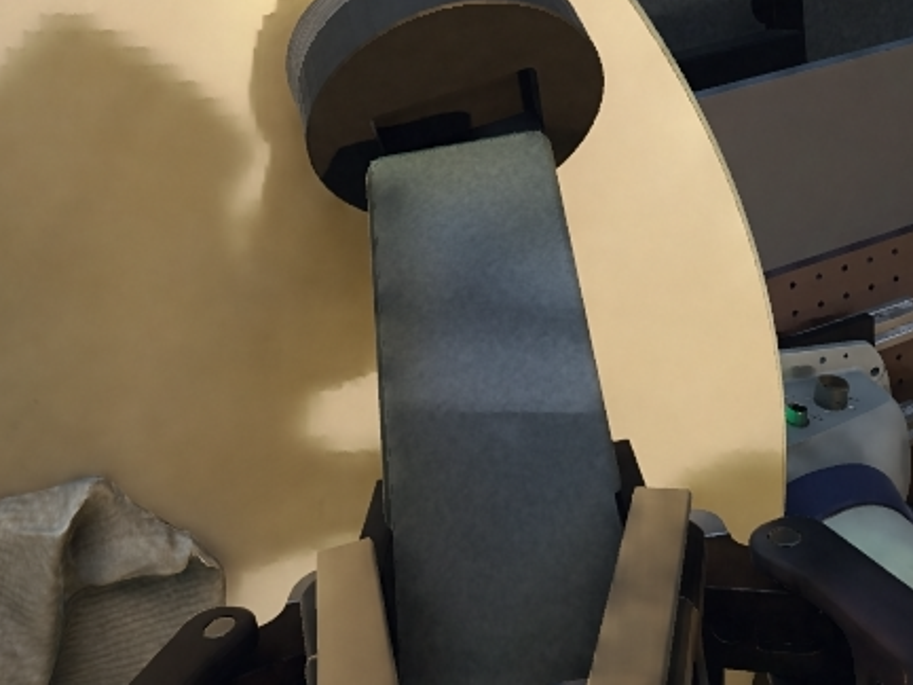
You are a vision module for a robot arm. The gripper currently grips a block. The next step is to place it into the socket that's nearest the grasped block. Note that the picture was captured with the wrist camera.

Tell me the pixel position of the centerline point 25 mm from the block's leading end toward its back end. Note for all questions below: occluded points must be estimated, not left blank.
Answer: (474, 246)

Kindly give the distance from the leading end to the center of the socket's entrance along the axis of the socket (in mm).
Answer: 22.4

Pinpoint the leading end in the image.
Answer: (464, 168)

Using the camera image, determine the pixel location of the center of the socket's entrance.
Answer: (461, 125)

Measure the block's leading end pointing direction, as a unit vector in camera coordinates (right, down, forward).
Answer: [-0.13, -0.83, 0.54]

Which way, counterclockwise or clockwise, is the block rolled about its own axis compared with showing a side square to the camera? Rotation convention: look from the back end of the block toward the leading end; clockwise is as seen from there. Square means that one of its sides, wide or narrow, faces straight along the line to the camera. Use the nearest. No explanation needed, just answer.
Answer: Counterclockwise

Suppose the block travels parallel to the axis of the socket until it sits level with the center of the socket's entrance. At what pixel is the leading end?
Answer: (444, 113)

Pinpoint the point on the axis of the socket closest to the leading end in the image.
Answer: (481, 180)

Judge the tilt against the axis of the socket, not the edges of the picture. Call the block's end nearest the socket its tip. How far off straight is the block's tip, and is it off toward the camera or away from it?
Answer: 3.9°, toward the camera

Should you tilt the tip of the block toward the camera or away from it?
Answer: away

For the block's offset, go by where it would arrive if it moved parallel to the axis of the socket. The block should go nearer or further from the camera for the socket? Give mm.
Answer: Further, 7.8 mm.

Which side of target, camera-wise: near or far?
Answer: Near.

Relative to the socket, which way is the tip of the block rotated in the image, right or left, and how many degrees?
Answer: Right, 9.7 degrees

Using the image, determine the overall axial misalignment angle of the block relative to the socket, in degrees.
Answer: 10.5
